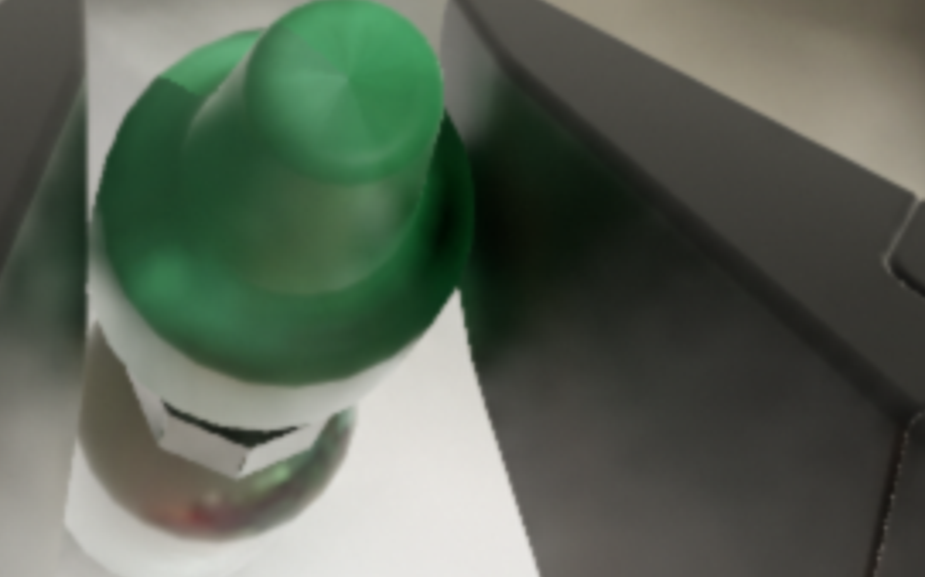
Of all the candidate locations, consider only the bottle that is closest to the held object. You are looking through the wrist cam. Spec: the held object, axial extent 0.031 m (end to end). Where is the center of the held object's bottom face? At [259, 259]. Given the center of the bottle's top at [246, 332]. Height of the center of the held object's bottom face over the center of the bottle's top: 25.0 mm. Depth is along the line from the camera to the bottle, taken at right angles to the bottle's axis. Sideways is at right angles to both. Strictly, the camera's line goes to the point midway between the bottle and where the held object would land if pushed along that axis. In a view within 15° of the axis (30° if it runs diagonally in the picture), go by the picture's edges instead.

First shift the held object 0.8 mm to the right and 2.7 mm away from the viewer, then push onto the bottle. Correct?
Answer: Yes. It's already straight, so go ahead.
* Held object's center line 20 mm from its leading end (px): [291, 148]
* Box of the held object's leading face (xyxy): [85, 96, 432, 435]
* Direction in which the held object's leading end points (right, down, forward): [-0.03, 0.42, 0.91]
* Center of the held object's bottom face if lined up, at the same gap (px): [287, 223]
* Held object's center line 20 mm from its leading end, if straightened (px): [302, 141]
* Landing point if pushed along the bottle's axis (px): [222, 363]
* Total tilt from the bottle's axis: 2°
